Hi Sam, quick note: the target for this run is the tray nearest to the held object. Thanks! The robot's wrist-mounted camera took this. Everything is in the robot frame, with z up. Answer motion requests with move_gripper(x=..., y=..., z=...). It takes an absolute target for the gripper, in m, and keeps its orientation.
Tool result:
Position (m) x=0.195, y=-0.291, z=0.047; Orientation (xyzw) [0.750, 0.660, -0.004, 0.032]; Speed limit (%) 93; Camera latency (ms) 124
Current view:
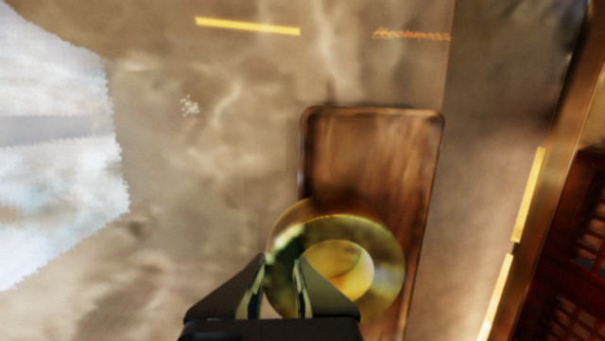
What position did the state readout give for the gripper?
x=0.195, y=-0.291, z=0.047
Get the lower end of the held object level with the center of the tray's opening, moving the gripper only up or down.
move_gripper(x=0.195, y=-0.291, z=0.039)
